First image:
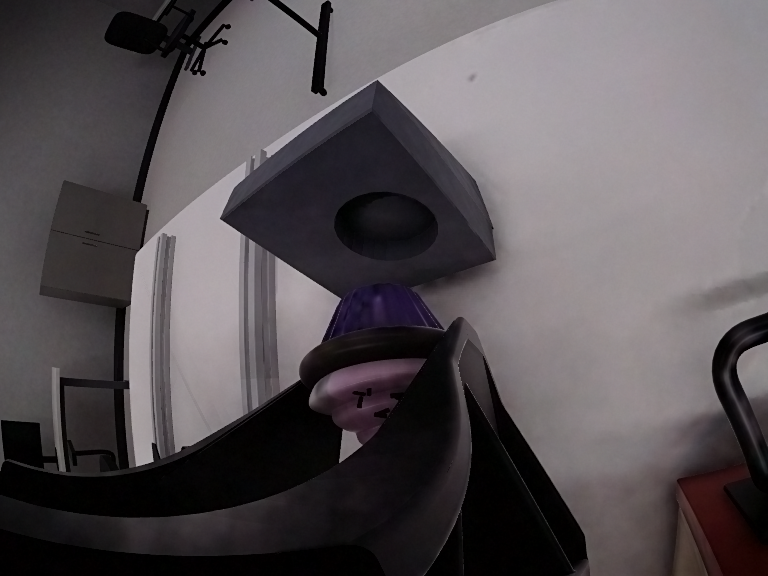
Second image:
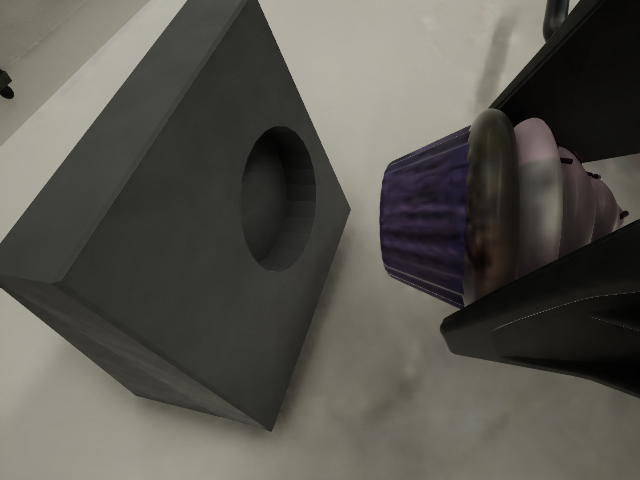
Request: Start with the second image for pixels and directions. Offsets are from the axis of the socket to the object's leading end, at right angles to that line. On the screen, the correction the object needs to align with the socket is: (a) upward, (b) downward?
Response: (a) upward

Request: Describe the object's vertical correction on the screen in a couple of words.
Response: Move it up

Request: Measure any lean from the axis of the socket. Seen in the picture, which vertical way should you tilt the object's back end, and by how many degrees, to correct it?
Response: Down, 3.5°

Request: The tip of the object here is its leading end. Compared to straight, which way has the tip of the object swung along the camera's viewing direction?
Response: Toward the camera

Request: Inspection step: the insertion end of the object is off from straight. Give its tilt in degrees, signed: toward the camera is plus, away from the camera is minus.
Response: 9.6°

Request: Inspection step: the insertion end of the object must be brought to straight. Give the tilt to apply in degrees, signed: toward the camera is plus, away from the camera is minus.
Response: -9.6°
